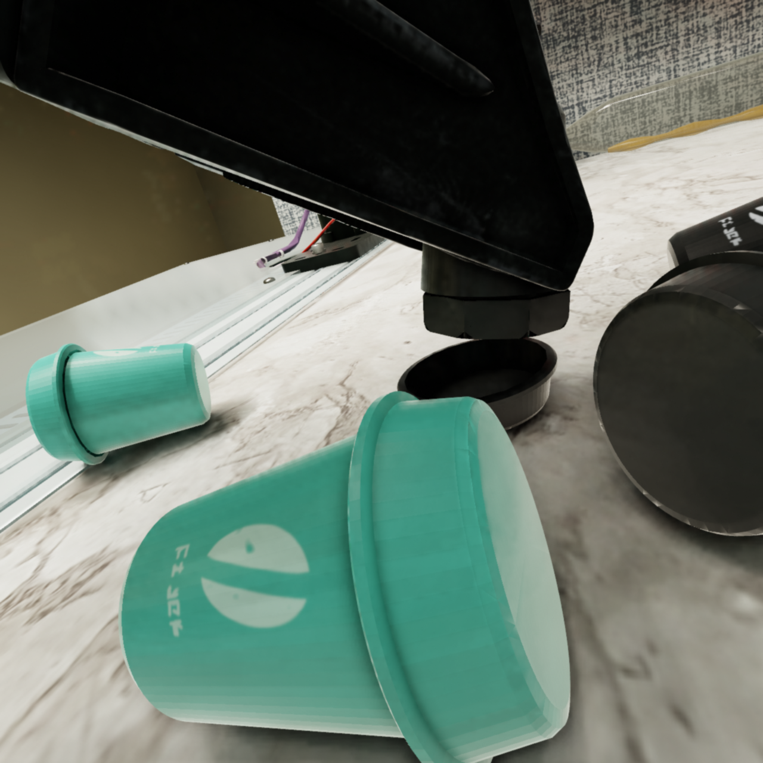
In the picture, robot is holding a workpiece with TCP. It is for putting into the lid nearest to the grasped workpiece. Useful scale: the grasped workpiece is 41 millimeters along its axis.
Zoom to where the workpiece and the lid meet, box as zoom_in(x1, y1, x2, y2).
zoom_in(350, 170, 680, 500)
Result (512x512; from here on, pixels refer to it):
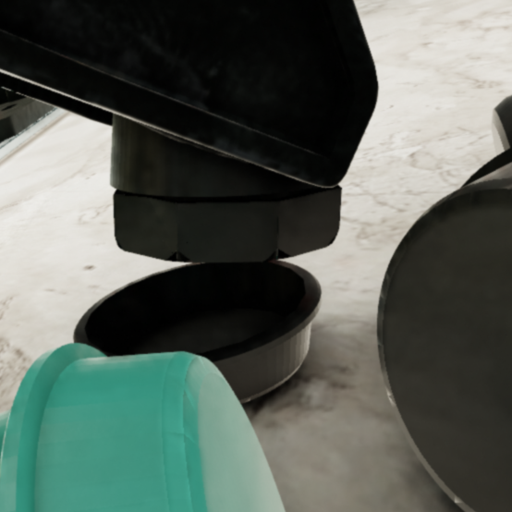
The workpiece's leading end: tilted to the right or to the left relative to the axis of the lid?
left
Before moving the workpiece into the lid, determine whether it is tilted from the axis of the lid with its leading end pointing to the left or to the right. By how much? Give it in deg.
11 degrees left
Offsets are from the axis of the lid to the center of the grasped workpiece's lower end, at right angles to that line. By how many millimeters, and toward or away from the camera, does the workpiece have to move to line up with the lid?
1.2 mm away from the camera.
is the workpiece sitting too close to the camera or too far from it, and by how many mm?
too close to the camera, 1.2 mm
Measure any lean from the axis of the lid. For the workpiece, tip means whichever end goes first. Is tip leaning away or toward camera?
toward
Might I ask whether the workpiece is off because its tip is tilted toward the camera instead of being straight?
Yes
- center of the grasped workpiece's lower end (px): (222, 236)
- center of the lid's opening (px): (191, 304)
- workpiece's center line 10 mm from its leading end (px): (223, 164)
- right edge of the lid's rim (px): (304, 281)
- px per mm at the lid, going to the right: 6.9
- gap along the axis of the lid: 9.7 mm
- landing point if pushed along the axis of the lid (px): (235, 298)
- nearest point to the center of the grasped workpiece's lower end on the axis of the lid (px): (177, 244)
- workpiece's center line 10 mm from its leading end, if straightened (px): (208, 167)
